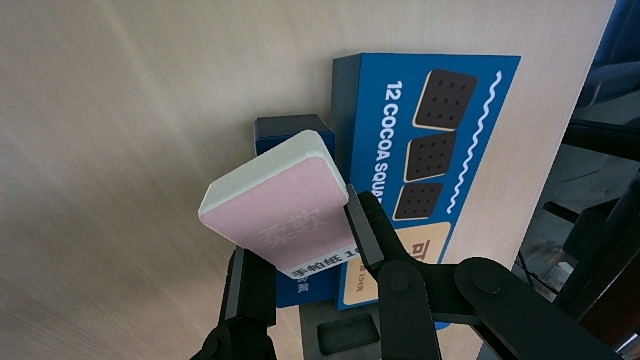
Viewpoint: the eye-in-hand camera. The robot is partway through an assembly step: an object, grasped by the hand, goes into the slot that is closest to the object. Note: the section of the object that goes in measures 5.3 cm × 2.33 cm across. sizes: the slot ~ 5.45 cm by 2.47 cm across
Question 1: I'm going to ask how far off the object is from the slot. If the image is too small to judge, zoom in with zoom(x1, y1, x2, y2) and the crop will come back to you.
zoom(160, 50, 470, 360)
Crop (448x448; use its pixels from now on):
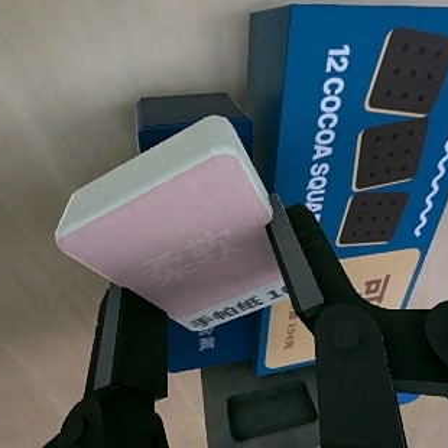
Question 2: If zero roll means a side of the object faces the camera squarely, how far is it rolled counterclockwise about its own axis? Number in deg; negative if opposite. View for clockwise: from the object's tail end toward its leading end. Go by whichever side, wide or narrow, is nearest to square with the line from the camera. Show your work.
Across its leading end, its midline runs from (196, 310) to (301, 269)
Square to the camera, that would run from (202, 332) to (288, 251)
So it's rolled about 25° clockwise
=> -25
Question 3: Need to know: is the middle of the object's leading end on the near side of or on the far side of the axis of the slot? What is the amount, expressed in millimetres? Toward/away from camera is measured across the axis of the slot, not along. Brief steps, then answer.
Leading end at (247, 290), slot at (270, 408)
Gap along the axis ≈ 110.9 mm
Pushed straight in, it lands at (252, 422)
Its miss has a component of 15.3 px to the near side
Scale that way ≈ 1.89 px/mm
Offset = 15.3 / 1.89 = 8.1 mm
=> 8.1 mm to the near side
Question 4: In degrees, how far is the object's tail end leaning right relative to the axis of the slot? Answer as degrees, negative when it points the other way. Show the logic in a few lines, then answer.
Leading end at (247, 290)
50 mm back along its center line: (186, 219)
If it were straight, that would be at (243, 187)
The difference has a component of 52.7 px left
At about 2.96 px/mm, that's 52.7 / 2.96 = 17.8 mm
Its tail end leans asin(17.8 / 50) = 21° that way, so its leading end points right
=> -21
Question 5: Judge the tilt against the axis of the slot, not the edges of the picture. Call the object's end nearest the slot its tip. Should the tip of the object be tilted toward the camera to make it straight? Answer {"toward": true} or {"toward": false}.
{"toward": true}
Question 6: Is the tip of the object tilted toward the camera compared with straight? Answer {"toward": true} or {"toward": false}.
{"toward": false}
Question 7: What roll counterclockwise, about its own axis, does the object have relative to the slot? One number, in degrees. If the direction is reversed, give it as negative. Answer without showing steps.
-5
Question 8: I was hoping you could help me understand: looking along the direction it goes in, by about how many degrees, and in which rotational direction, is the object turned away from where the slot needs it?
5° clockwise
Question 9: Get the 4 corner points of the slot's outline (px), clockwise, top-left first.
(224, 397), (303, 378), (320, 420), (231, 443)
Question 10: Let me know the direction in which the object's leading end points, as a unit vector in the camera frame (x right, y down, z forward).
[0.42, 0.68, 0.60]
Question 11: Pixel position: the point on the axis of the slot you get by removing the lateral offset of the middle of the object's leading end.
(273, 277)
